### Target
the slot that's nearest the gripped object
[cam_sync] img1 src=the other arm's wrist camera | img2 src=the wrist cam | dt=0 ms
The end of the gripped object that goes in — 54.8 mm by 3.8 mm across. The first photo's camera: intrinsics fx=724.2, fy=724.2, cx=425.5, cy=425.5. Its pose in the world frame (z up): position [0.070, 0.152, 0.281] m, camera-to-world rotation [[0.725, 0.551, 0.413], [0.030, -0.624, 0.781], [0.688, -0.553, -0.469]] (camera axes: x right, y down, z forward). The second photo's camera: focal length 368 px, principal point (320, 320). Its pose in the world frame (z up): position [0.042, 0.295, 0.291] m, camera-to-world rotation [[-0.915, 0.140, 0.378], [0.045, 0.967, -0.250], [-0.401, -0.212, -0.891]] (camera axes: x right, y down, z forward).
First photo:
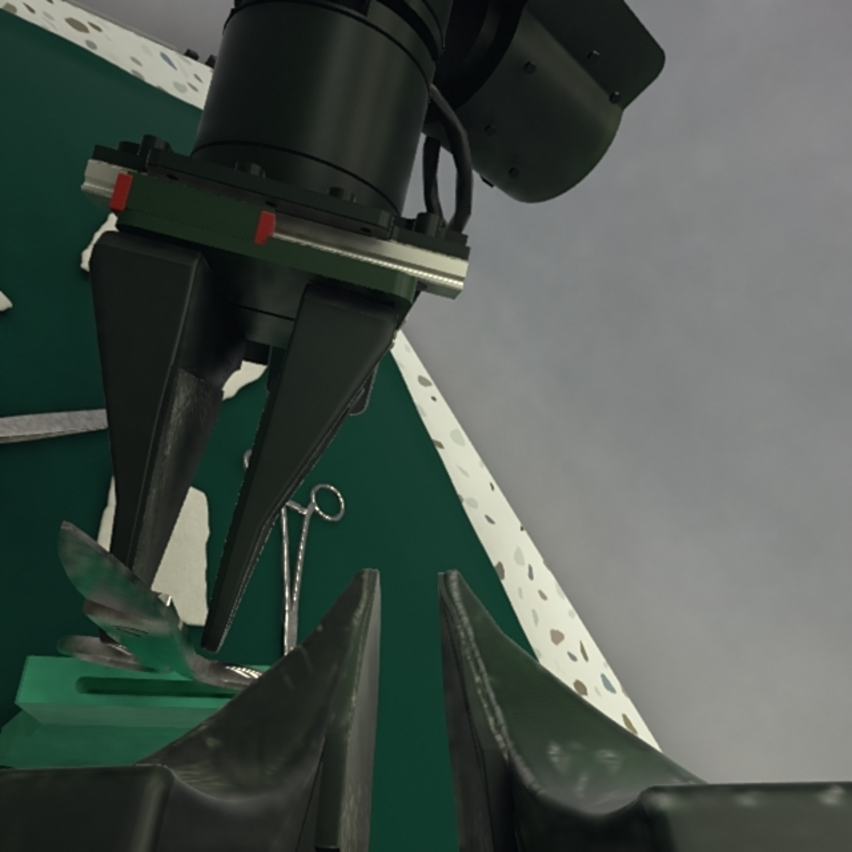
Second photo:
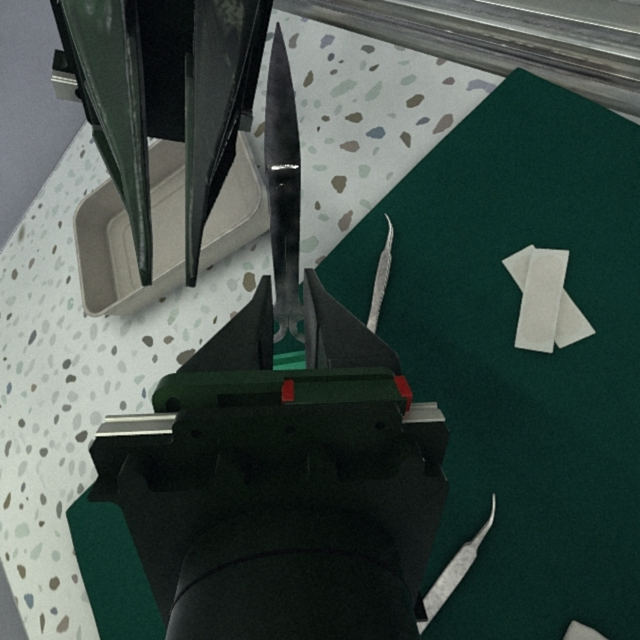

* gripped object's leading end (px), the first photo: (180, 671)
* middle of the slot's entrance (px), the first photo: (181, 688)
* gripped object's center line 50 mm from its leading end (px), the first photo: (162, 648)
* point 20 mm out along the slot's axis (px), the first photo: (179, 674)
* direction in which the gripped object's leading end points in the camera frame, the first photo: [-0.23, 0.39, 0.89]
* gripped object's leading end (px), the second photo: (289, 343)
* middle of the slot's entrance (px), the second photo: (290, 360)
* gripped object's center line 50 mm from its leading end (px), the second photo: (286, 275)
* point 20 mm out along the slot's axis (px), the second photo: (289, 342)
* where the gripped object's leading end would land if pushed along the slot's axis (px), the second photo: (290, 361)
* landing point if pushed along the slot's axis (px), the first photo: (182, 686)
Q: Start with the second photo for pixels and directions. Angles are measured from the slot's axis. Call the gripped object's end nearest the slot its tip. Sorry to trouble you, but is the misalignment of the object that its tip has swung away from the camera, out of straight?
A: No
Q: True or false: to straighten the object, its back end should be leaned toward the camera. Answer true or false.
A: true
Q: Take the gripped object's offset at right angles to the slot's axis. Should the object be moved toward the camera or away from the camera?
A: away from the camera
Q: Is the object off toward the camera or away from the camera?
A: toward the camera
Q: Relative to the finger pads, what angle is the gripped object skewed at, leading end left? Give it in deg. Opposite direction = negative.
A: -1
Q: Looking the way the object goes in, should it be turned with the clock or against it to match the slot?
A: Against it
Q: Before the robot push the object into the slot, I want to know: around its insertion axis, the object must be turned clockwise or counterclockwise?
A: Counterclockwise
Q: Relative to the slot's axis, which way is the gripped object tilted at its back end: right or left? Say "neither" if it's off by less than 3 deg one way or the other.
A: neither
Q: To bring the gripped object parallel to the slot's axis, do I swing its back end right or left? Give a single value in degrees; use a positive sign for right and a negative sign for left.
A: -1
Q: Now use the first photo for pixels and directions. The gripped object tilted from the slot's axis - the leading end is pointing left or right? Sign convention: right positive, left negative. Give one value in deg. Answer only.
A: +1
